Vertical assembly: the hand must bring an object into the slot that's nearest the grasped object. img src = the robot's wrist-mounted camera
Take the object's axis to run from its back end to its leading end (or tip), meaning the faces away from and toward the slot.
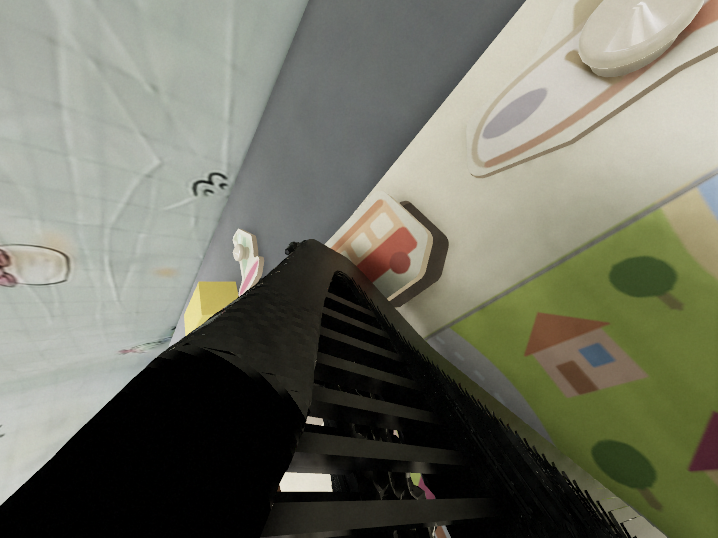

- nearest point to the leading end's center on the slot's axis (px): [343, 285]
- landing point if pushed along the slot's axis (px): [363, 284]
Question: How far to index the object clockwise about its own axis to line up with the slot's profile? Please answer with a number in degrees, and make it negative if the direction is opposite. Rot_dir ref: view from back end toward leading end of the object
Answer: 1
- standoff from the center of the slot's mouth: 10.5 mm
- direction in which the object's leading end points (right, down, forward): [0.64, 0.07, 0.76]
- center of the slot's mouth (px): [364, 284]
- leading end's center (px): [342, 284]
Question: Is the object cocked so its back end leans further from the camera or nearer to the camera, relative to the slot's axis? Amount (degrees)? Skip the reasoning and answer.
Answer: nearer, 8°
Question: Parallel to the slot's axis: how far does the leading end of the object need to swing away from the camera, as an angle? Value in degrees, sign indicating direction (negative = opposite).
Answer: -8
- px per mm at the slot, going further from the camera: 2.1
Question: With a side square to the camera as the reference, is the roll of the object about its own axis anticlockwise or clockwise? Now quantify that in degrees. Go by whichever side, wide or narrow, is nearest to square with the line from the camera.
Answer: anticlockwise, 35°
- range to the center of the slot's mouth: 8.5 cm
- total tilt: 8°
